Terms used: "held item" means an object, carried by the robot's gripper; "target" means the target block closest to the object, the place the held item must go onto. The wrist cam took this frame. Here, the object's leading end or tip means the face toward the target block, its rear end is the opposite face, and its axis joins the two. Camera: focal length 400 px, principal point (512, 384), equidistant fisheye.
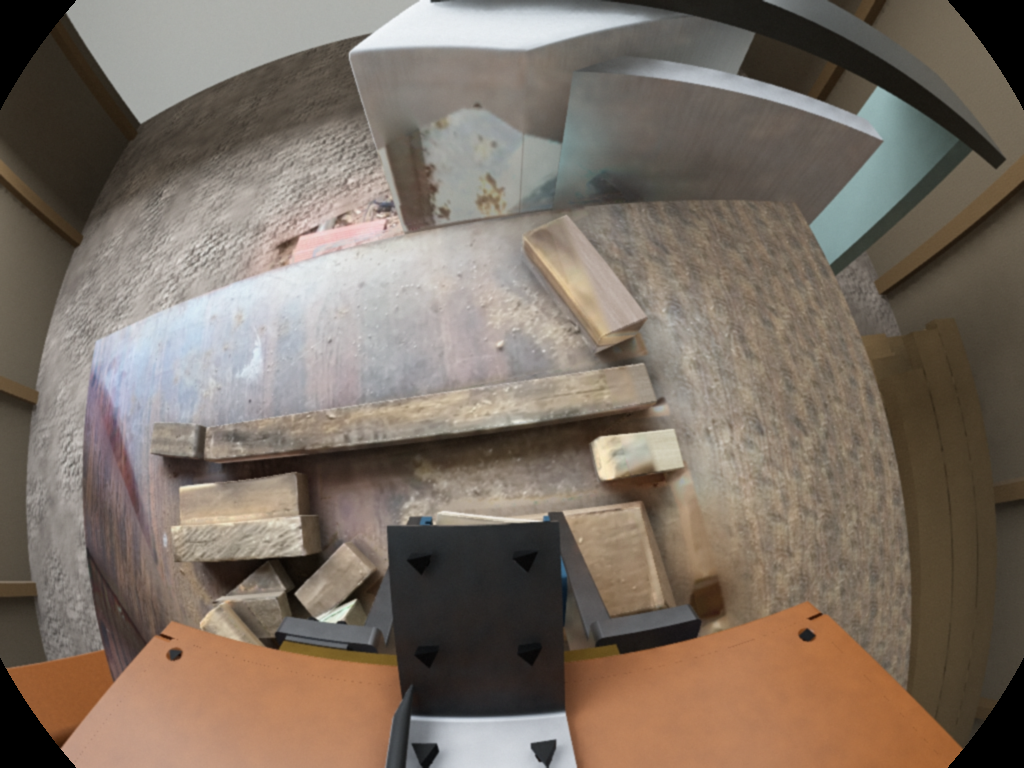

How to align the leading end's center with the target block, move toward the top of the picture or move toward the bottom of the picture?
down
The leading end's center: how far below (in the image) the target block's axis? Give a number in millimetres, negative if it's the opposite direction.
-18.5
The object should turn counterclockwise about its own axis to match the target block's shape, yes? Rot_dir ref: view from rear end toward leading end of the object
yes
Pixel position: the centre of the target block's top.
(539, 578)
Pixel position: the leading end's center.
(490, 544)
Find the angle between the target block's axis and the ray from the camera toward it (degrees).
12
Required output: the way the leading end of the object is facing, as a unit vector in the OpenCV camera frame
[-0.03, 0.28, 0.96]
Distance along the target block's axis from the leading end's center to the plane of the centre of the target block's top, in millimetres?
Hard to tell from nearly end-on: probably 5 to 25 mm. A look from the side would help.
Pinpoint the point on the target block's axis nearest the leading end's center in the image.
(542, 585)
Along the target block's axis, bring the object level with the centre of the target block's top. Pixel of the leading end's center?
(491, 540)
